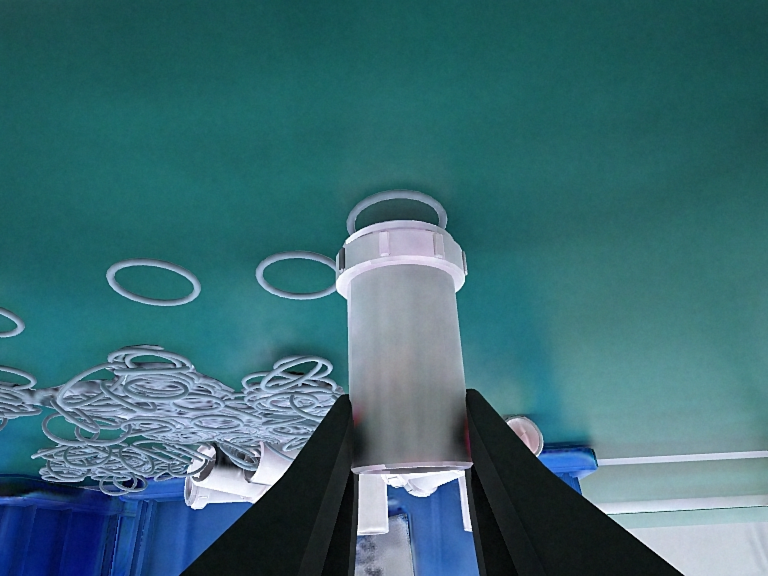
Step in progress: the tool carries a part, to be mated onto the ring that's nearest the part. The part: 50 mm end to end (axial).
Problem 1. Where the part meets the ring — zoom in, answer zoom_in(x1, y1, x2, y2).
zoom_in(240, 110, 640, 510)
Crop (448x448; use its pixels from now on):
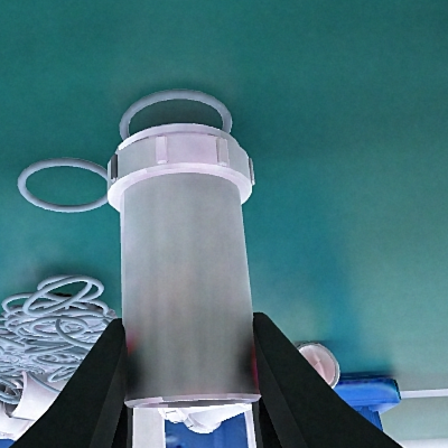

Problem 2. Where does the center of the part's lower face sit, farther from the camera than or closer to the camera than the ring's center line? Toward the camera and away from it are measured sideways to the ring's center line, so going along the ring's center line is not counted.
Farther

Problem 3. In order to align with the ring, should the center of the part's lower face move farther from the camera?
No

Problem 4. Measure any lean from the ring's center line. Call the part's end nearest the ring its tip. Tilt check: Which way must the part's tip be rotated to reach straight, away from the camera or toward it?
The tip must be rotated 7° away from the camera.

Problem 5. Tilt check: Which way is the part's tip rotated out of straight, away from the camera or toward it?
The tip is rotated 7° toward the camera.

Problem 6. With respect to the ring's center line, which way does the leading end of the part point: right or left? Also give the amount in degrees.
0 degrees

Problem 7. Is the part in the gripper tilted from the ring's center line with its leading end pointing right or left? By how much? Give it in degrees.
0 degrees

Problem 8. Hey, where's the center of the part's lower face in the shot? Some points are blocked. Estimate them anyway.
(177, 153)

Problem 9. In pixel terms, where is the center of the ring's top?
(175, 131)

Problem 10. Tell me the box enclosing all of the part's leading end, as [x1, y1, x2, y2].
[114, 121, 239, 179]

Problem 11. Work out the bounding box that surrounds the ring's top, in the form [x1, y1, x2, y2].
[119, 93, 232, 162]

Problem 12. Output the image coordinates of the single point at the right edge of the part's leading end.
(239, 149)

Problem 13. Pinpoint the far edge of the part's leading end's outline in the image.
(179, 179)

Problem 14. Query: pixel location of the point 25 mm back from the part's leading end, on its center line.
(184, 266)

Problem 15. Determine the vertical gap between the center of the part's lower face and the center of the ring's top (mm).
4.6

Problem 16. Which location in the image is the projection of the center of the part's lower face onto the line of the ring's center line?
(177, 148)

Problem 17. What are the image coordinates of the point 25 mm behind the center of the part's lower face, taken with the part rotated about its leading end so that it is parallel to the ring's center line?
(184, 261)

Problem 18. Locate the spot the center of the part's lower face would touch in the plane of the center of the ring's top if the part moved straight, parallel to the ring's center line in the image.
(175, 135)
